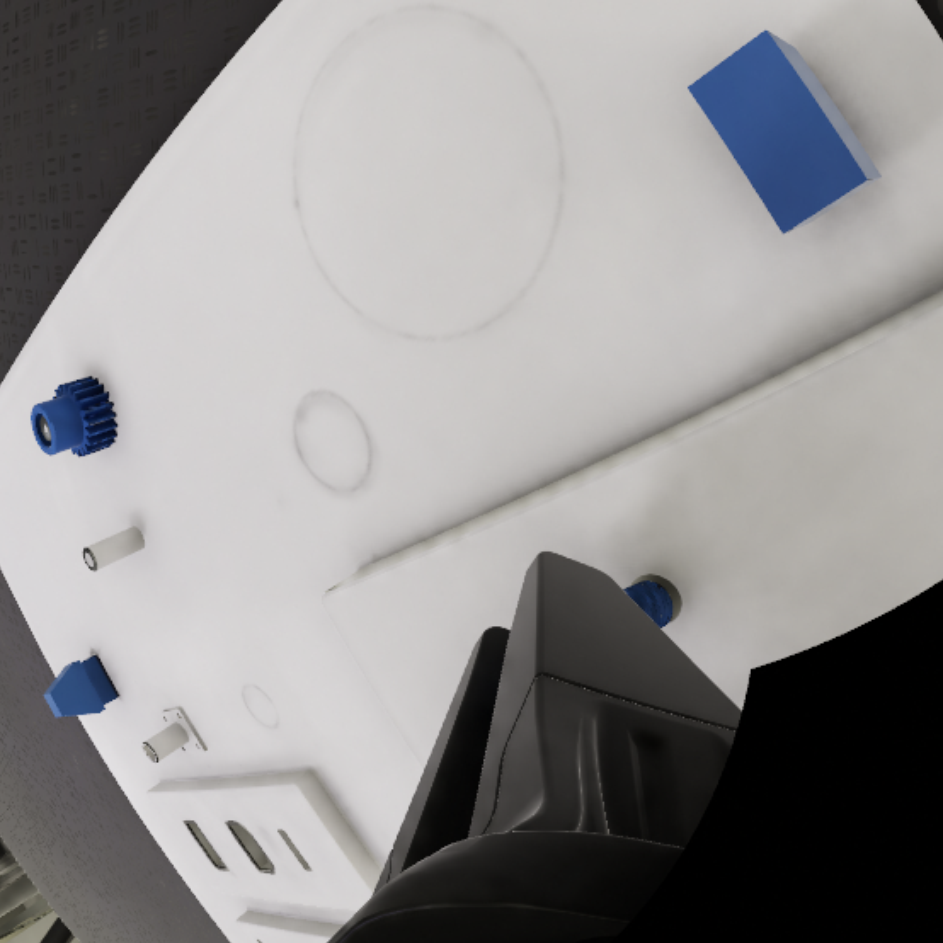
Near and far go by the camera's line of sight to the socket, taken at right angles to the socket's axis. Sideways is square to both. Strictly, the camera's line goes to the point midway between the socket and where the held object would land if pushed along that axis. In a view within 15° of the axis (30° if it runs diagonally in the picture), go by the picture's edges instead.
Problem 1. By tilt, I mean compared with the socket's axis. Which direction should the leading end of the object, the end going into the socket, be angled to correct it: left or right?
left
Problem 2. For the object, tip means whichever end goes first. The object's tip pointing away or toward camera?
away
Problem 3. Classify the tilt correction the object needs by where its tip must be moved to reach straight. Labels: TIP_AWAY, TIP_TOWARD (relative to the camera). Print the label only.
TIP_TOWARD
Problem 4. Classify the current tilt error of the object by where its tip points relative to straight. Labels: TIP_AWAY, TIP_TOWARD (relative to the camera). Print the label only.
TIP_AWAY
